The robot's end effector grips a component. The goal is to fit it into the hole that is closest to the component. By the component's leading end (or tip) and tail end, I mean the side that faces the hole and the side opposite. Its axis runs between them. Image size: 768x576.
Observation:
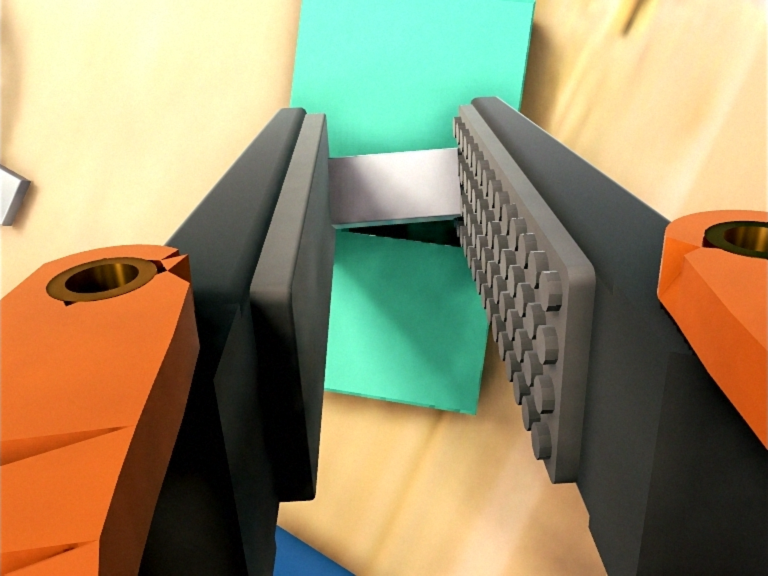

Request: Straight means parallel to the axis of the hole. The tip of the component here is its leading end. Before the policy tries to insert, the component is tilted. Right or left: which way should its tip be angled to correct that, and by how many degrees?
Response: Right, 9 degrees
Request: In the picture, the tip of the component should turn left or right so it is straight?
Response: right
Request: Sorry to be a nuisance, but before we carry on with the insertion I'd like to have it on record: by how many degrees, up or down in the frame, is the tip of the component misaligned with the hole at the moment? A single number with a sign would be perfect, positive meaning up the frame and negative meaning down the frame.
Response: -2°
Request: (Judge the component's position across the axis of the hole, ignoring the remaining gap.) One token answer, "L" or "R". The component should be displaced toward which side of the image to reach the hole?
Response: R
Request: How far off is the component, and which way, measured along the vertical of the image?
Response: 2.2 mm toward the top
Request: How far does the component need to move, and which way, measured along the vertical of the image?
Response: 2.2 mm toward the bottom
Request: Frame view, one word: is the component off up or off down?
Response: up
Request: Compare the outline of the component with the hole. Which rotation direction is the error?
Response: Counterclockwise
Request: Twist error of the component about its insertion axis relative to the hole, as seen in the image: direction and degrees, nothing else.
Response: counterclockwise 12°
